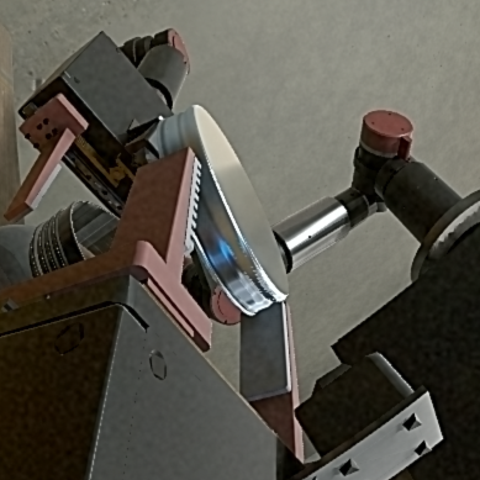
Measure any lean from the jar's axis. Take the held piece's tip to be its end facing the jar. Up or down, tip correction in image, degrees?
Down 12.2°
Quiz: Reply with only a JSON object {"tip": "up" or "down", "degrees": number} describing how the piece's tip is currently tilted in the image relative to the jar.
{"tip": "up", "degrees": 12.2}
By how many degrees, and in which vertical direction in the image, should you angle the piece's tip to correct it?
12.2° down
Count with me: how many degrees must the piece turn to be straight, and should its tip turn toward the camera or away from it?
4.5 degrees, toward the camera.
